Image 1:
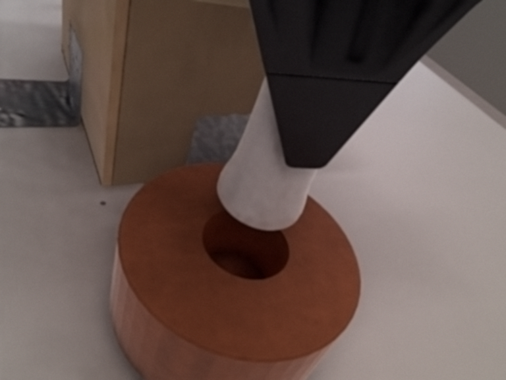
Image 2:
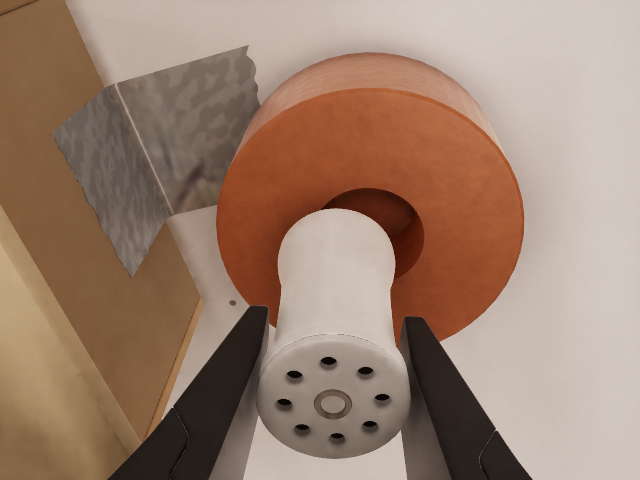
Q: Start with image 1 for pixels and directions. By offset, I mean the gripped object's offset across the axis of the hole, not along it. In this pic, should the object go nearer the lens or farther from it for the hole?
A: Nearer

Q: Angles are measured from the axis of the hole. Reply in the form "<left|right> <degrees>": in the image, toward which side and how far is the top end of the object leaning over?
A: right 2.4

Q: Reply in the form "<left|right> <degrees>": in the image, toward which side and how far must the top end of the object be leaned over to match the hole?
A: left 2.4
